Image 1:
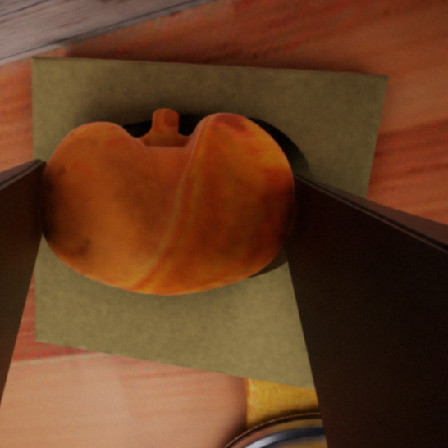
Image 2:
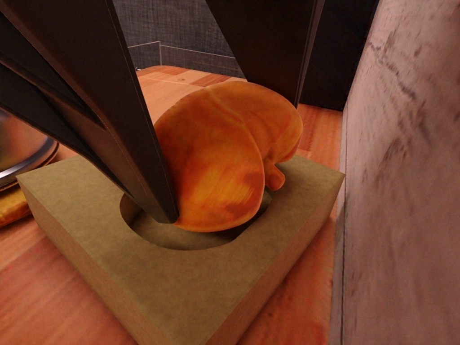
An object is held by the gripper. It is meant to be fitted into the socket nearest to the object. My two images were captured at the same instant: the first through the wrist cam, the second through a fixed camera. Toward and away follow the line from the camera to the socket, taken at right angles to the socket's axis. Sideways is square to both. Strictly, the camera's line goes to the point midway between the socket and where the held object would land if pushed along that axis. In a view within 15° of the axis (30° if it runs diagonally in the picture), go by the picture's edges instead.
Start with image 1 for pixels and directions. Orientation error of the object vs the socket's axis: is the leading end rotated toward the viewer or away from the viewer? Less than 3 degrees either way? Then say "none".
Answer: Away
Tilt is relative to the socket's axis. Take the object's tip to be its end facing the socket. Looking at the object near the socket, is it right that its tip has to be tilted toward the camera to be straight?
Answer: Yes
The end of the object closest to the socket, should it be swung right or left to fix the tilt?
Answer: It should be swung right.
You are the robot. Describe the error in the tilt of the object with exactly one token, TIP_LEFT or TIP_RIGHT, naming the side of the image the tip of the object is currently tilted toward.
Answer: TIP_LEFT
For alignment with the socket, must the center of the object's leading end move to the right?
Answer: Yes
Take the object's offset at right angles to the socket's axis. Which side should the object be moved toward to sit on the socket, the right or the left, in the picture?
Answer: right
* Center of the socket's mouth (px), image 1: x=192, y=202
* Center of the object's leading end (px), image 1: x=164, y=200
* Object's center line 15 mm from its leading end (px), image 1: x=168, y=213
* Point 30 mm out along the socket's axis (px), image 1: x=174, y=236
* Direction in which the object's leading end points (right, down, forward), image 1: [-0.01, -0.23, 0.97]
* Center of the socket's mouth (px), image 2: x=207, y=184
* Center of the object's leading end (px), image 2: x=224, y=160
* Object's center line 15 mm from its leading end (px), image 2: x=223, y=128
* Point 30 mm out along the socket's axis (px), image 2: x=210, y=108
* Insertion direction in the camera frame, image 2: [-0.08, 0.83, 0.55]
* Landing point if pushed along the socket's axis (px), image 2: x=223, y=179
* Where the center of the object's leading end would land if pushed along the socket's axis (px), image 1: x=170, y=192
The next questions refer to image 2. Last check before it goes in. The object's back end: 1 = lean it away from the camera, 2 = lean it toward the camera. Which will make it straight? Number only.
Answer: 1
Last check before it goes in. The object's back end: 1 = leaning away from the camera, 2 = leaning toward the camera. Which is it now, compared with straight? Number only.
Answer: 2
